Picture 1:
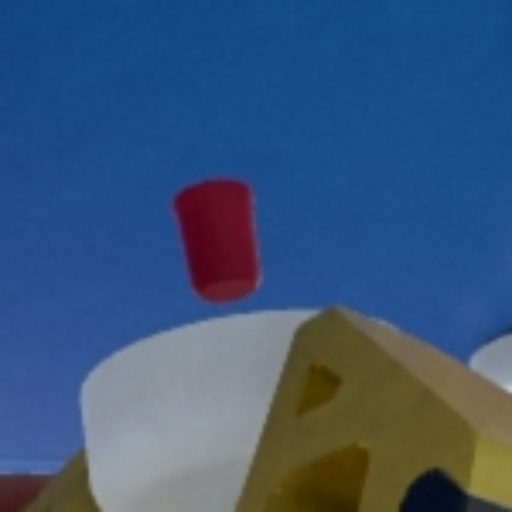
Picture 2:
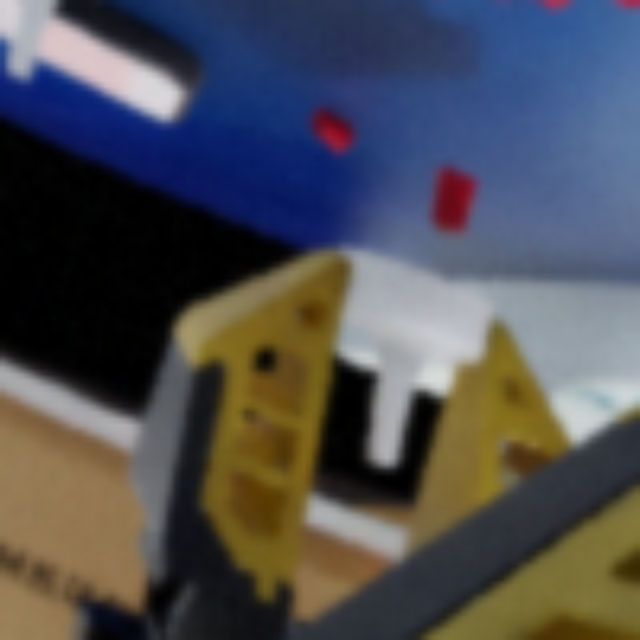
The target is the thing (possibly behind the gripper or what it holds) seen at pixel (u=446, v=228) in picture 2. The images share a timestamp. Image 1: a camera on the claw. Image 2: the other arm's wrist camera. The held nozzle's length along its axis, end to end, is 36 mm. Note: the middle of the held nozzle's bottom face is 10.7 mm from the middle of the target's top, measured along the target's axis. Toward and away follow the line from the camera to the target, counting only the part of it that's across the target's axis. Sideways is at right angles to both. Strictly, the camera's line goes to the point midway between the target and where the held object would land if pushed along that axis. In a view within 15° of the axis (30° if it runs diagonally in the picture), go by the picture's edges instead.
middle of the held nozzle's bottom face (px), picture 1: (246, 376)
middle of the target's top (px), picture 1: (228, 291)
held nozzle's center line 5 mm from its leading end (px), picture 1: (253, 425)
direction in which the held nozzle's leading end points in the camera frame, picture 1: [-0.13, -0.95, 0.30]
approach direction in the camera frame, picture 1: [-0.15, -0.95, 0.27]
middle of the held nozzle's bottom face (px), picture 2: (415, 278)
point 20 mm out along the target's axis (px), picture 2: (427, 331)
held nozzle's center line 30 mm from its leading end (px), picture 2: (386, 433)
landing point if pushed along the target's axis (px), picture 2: (426, 223)
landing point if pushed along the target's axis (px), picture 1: (229, 274)

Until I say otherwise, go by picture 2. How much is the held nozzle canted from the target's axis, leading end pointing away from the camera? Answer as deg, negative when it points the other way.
-1.4
